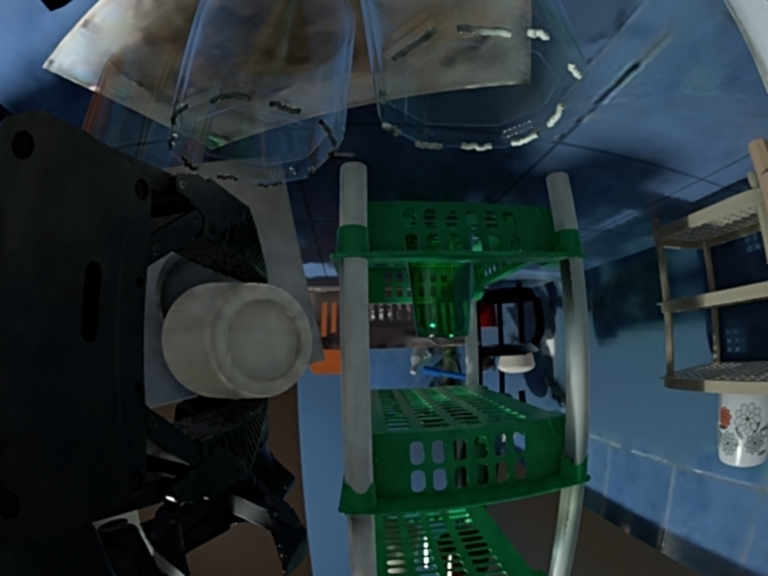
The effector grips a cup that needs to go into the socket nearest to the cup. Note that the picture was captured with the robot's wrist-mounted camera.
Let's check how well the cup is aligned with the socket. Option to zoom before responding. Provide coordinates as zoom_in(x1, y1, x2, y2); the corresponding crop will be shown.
zoom_in(10, 130, 380, 500)
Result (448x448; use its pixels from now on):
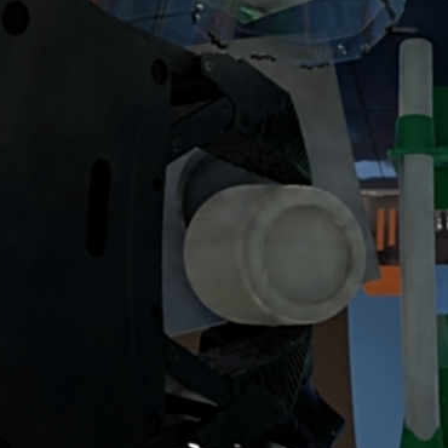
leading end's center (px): (250, 254)
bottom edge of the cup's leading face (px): (250, 323)
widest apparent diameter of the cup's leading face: 138 px
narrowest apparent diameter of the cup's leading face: 127 px
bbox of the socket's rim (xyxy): [176, 130, 308, 267]
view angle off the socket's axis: 8°
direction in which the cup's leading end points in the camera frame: [-0.67, 0.13, 0.73]
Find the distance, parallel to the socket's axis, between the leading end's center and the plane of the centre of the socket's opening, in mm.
Can't tell exactly from nearly end-on: roughly 0 to 15 mm. A look from the side would help.
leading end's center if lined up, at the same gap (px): (243, 195)
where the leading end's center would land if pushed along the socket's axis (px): (249, 254)
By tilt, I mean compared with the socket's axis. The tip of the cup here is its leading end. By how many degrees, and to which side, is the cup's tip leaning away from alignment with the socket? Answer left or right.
13 degrees, left
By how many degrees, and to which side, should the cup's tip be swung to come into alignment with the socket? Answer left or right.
13 degrees, right
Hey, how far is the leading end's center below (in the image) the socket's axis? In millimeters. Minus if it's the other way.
31.2
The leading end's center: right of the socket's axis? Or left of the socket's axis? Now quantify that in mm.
5.6 mm right
